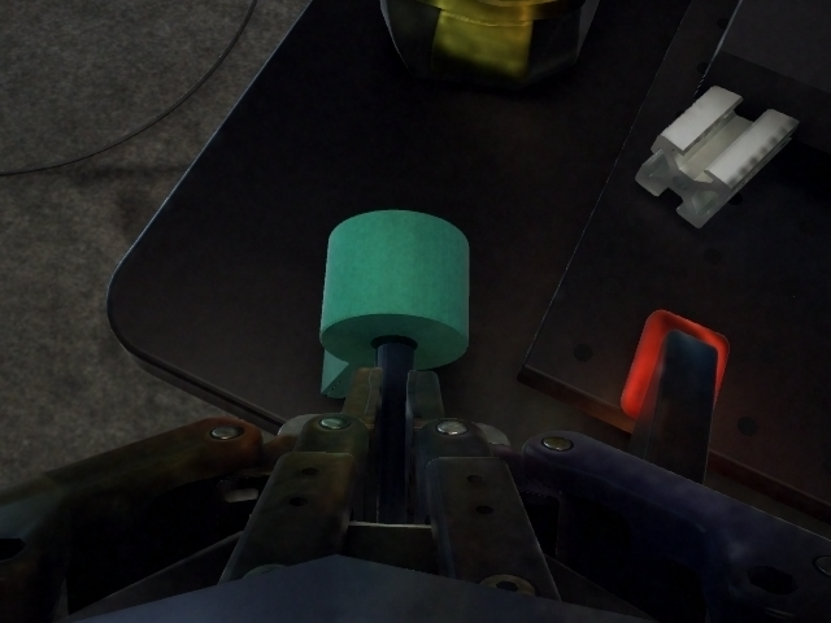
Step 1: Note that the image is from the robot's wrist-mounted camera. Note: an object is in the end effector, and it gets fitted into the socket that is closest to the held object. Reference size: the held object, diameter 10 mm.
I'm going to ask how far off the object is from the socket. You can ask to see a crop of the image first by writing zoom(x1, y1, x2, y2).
zoom(320, 300, 500, 480)
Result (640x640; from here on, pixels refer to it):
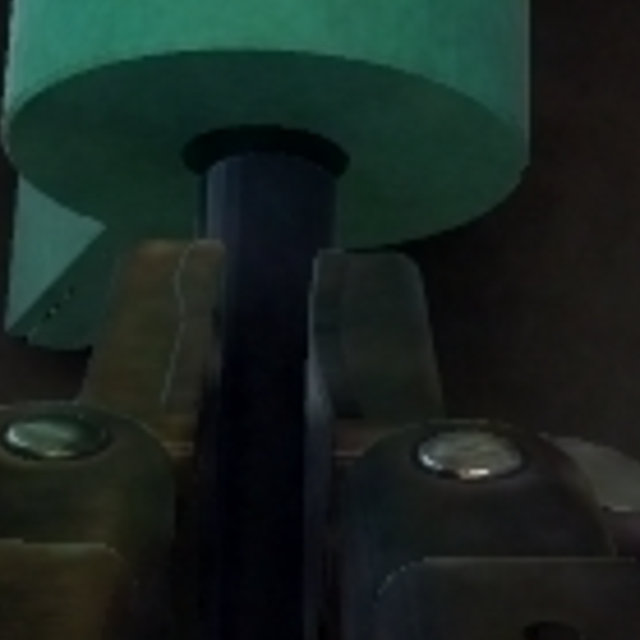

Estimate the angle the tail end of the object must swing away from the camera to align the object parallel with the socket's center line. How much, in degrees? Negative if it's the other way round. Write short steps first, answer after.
If it were straight, the object would be seen about 68° from end-on
It's seen about 62° from end-on
Its tail end leans 68 - 62 = 6° nearer to the camera, so its leading end points further from the camera
=> 6

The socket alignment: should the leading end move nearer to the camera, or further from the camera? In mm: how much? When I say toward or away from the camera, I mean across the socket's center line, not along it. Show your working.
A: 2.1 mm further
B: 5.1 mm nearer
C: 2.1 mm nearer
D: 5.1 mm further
Leading end at [268, 183], socket at [265, 159]
Gap along the axis ≈ 2.8 mm
Pushed straight in, it lands at [269, 147]
Its miss has a component of 11.6 px nearer to the camera
Scale that way ≈ 5.45 px/mm
Offset = 11.6 / 5.45 = 2.1 mm
=> A

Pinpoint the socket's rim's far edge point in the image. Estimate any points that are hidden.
[263, 191]

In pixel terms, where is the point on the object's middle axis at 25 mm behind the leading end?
[256, 516]

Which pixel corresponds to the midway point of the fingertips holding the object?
[261, 389]

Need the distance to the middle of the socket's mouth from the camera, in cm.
19.9 cm

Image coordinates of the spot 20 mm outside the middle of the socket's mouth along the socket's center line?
[252, 426]

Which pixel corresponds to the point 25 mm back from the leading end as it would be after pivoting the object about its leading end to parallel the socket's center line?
[251, 528]

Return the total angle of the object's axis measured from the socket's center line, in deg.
6°
